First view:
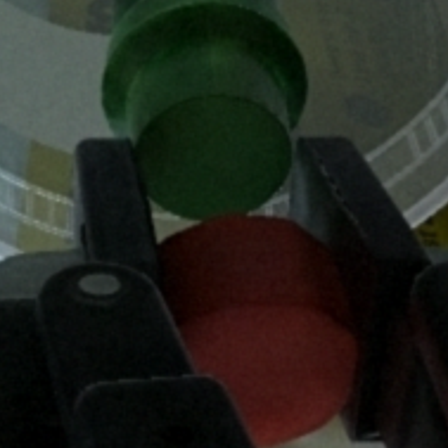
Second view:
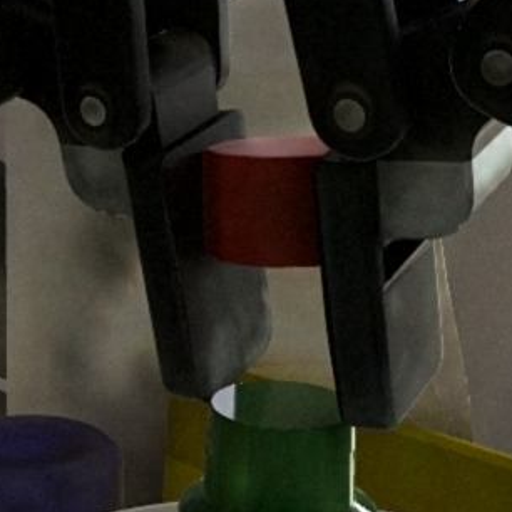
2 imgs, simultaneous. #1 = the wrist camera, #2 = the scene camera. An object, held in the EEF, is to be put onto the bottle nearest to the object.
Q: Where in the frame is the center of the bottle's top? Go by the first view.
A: [212, 161]
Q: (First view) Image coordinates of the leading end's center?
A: [233, 290]
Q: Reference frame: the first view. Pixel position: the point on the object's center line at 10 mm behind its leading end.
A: [247, 351]
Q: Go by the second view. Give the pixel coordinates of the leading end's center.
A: [292, 249]
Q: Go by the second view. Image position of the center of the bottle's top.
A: [283, 403]
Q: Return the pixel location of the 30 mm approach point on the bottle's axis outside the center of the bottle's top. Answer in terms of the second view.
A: [295, 188]
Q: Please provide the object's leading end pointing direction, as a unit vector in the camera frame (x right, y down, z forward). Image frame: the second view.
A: [0.03, 0.98, 0.19]
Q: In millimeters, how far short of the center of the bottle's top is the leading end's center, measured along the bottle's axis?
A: 21.0 mm
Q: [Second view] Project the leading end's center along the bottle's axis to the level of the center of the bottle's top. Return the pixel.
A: [284, 396]
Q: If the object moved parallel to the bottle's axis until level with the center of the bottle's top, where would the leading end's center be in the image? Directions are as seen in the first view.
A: [220, 179]
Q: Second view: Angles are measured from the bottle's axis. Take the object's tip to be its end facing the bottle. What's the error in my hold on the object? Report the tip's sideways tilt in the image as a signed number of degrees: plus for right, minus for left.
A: 4.5°
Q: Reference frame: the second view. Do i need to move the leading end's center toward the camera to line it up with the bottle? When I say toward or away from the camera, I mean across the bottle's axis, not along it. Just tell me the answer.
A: Yes
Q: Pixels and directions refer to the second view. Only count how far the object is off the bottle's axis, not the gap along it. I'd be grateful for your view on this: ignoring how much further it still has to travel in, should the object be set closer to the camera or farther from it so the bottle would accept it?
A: closer
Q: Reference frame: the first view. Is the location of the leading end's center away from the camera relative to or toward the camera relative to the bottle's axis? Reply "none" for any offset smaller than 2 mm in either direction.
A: Away
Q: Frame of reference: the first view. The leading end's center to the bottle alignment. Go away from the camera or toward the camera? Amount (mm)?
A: Toward, 3.0 mm
